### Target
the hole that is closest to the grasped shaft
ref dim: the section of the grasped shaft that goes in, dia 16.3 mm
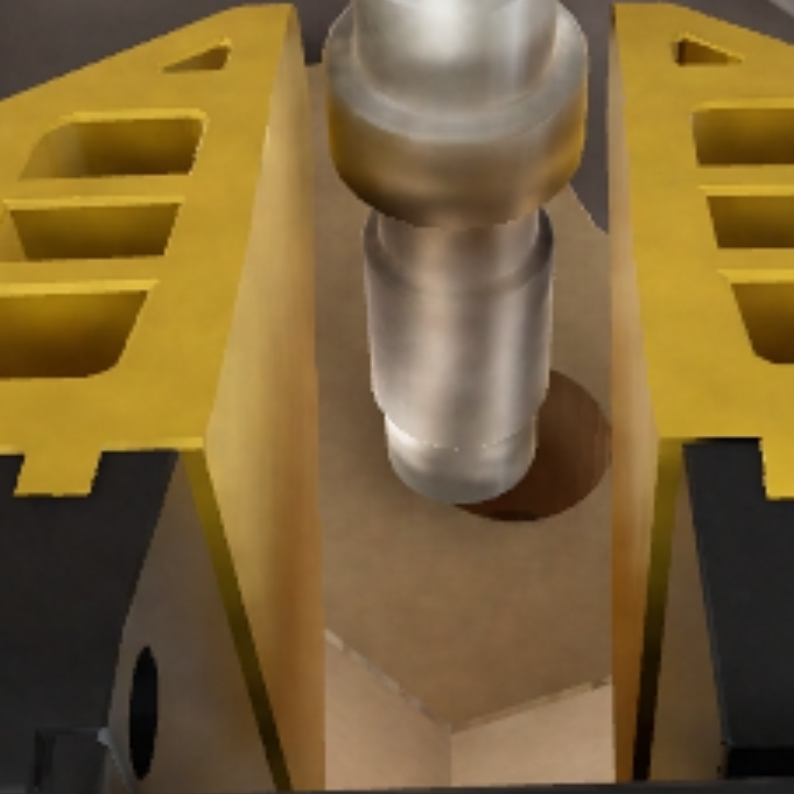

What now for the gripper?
Shift the grasped shaft 0.50 cm right and 0.31 cm away from the camera. Then push it straight in.
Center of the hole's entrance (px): (513, 439)
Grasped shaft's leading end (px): (461, 447)
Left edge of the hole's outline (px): (414, 439)
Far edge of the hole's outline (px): (512, 362)
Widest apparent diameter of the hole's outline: 196 px
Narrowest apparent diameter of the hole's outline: 159 px
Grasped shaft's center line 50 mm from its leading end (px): (457, 49)
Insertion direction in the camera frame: [0.02, 0.63, 0.78]
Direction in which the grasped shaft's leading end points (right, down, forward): [0.01, 0.64, 0.77]
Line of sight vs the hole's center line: 36°
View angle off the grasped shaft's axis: 37°
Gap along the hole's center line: 0.30 cm
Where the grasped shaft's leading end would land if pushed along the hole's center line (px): (461, 466)
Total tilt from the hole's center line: 1°
